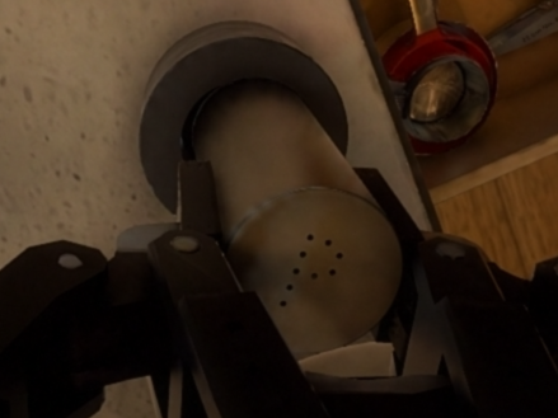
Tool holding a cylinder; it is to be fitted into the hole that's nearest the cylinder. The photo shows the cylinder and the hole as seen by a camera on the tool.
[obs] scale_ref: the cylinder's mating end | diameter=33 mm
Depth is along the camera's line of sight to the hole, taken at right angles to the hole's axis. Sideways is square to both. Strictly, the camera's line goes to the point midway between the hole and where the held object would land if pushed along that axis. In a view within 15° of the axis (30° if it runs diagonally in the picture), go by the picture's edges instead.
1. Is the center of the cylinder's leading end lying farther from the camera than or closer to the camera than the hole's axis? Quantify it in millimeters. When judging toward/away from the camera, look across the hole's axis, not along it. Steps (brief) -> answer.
Leading end at (253, 136), hole at (244, 143)
Gap along the axis ≈ 2.4 mm
Pushed straight in, it lands at (252, 134)
Its miss has a component of 6.3 px closer to the camera
Scale that way ≈ 3.53 px/mm
Offset = 6.3 / 3.53 = 1.8 mm
Answer: 1.8 mm closer
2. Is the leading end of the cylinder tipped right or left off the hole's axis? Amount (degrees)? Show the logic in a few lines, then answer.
Leading end at (253, 136)
50 mm back along its center line: (282, 207)
If it were straight, that would be at (280, 207)
The difference has a component of 2.7 px right
At about 4.86 px/mm, that's 2.7 / 4.86 = 0.6 mm
Its tail end leans asin(0.6 / 50) = 1° that way, so its leading end points left
Answer: 1° left
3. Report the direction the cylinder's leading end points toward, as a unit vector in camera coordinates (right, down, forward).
[-0.06, -0.39, 0.92]
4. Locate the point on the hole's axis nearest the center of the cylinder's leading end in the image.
(245, 146)
